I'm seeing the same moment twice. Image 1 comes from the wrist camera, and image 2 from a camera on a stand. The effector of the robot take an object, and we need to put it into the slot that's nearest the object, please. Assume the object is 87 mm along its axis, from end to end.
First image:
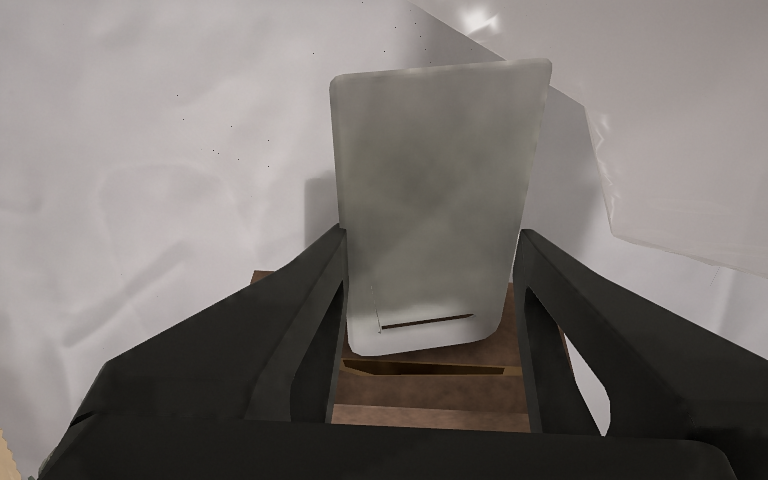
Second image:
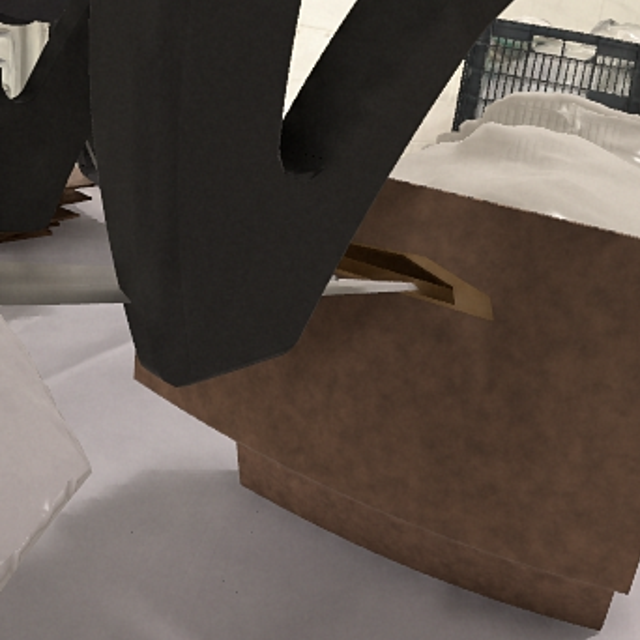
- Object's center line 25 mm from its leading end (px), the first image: (429, 291)
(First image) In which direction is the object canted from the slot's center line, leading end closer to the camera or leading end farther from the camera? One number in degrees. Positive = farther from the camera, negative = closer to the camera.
1
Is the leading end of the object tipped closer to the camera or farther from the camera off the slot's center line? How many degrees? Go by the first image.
1 deg farther
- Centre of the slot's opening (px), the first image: (423, 370)
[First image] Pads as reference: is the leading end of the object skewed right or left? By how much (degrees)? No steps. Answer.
0 deg
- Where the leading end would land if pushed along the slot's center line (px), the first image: (423, 356)
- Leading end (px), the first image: (424, 349)
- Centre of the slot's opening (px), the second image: (322, 247)
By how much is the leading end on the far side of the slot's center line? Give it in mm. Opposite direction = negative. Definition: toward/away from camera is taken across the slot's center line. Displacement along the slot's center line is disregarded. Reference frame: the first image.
4.9
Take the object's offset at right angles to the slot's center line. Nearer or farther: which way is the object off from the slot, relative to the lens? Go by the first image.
Farther
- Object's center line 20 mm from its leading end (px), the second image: (212, 278)
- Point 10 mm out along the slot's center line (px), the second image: (282, 244)
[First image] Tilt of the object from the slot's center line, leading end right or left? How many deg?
1 deg right
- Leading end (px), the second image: (303, 278)
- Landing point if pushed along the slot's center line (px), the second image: (315, 278)
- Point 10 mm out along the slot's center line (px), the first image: (426, 348)
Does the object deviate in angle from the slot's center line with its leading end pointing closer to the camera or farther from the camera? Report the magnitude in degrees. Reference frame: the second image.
1 deg farther
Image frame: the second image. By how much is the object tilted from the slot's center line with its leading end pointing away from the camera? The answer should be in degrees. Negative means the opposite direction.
1
